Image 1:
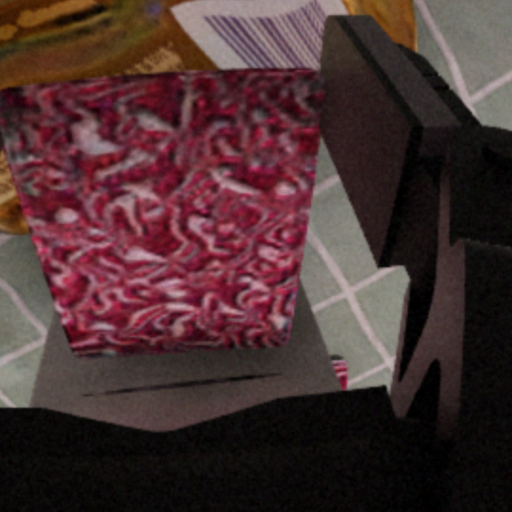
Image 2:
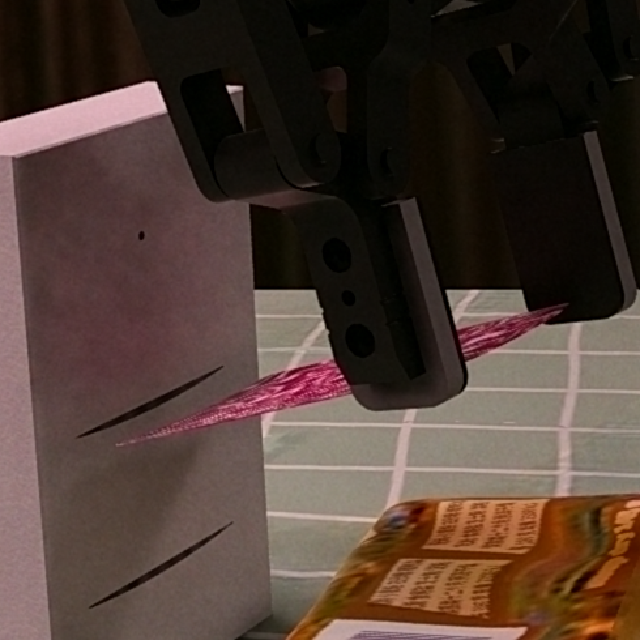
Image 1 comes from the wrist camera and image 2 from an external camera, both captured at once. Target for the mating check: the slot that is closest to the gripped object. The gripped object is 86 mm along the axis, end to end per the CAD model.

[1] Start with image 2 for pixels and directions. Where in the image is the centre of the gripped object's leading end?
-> [191, 412]
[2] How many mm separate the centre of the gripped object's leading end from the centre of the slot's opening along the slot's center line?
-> 11 mm
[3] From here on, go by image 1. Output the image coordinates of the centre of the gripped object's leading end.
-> [181, 353]
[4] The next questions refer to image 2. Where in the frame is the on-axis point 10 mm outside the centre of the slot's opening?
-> [187, 411]
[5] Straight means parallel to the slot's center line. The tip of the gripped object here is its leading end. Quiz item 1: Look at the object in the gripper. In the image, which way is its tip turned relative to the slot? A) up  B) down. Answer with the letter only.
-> B
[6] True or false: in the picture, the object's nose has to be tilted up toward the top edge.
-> True
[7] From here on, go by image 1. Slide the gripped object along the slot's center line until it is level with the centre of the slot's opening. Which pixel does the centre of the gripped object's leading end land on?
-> [186, 384]
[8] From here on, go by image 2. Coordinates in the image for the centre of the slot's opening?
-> [153, 404]
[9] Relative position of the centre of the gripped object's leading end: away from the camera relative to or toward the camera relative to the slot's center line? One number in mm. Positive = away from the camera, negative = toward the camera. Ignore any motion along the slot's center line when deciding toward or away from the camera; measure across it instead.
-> 0
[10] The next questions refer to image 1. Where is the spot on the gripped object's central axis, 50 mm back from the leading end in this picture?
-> [169, 227]
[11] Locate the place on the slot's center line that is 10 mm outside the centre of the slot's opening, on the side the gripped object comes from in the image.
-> [180, 357]
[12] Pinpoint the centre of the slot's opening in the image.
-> [185, 384]
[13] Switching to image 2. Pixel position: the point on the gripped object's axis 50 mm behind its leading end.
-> [360, 373]
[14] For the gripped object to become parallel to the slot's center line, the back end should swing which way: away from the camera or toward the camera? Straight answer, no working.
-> away
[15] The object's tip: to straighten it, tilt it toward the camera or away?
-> Toward, by 11.6°.
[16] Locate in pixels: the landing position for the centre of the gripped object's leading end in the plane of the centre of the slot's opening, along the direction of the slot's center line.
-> [152, 404]
